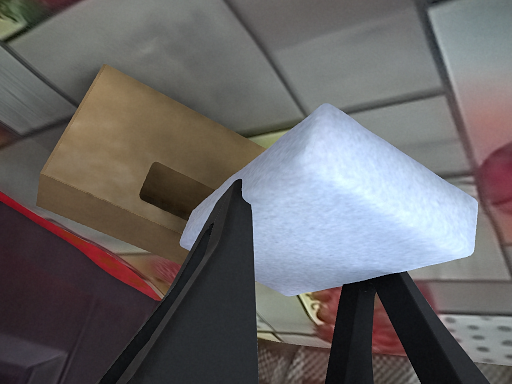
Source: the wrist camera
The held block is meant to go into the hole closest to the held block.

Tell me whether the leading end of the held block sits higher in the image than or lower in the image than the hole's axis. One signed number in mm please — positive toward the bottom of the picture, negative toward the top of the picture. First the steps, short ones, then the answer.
Leading end at (241, 254), hole at (204, 206)
Gap along the axis ≈ 6.3 mm
Pushed straight in, it lands at (234, 258)
Its miss has a component of 47.6 px toward the bottom of the picture
Scale that way ≈ 2.34 px/mm
Offset = 47.6 / 2.34 = 20.3 mm
=> 20.3

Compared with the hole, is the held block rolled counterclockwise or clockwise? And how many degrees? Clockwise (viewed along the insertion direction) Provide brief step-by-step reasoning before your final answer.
Across its leading end, its midline runs from (184, 227) to (293, 280)
Matched to the hole, that would run from (183, 229) to (294, 278)
So it's rolled about 2° clockwise
=> 2 degrees clockwise

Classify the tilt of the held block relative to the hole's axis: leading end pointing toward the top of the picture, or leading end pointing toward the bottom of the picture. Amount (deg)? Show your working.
Leading end at (241, 254)
50 mm back along its center line: (310, 224)
If it were straight, that would be at (310, 220)
The difference has a component of 3.3 px toward the bottom of the picture
At about 3.15 px/mm, that's 3.3 / 3.15 = 1.0 mm
Its rear end leans asin(1.0 / 50) = 1° that way, so its leading end points toward the top of the picture
=> 1 degree up

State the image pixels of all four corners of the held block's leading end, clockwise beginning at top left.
(191, 209), (298, 262), (288, 299), (176, 246)

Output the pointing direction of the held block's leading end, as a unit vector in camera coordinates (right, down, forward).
[-0.45, 0.31, 0.84]

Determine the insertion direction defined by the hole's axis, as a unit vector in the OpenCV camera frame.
[-0.45, 0.33, 0.83]

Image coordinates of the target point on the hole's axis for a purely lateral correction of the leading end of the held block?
(210, 201)
